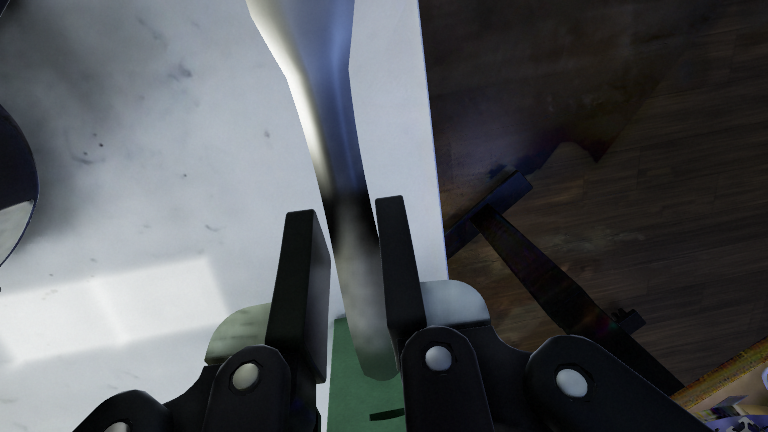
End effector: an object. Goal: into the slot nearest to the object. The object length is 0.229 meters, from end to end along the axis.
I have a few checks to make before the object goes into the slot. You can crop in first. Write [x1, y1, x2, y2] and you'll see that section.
[250, 142, 540, 432]
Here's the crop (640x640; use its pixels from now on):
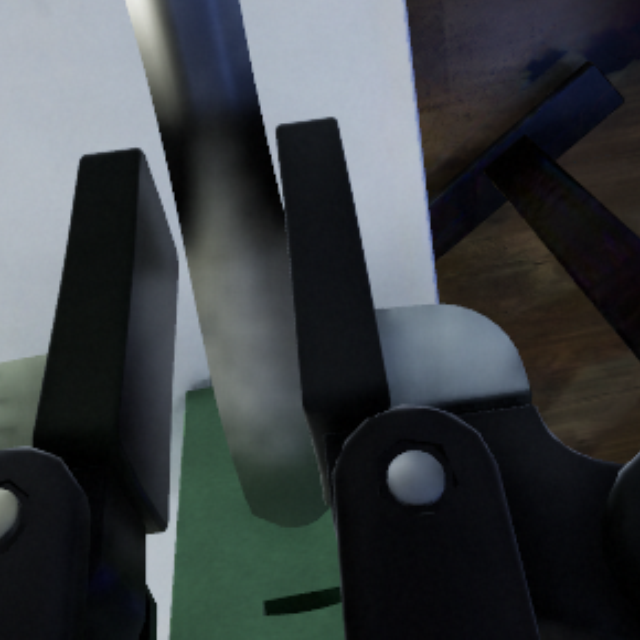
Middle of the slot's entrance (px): (307, 602)
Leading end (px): (299, 520)
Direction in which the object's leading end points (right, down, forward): [0.12, 0.79, 0.60]
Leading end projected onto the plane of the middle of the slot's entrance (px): (319, 620)
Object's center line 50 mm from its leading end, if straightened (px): (252, 287)

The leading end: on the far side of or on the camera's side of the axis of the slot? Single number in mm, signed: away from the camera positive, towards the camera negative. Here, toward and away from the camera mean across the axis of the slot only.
-4.6

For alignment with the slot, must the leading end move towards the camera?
No

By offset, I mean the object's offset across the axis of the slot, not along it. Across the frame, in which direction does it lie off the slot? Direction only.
right

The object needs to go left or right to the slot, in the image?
Left

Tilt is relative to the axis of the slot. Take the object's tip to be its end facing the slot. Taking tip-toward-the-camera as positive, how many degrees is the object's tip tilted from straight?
-15 degrees

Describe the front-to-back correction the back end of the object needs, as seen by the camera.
Leaning away from the camera
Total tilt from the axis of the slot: 15°
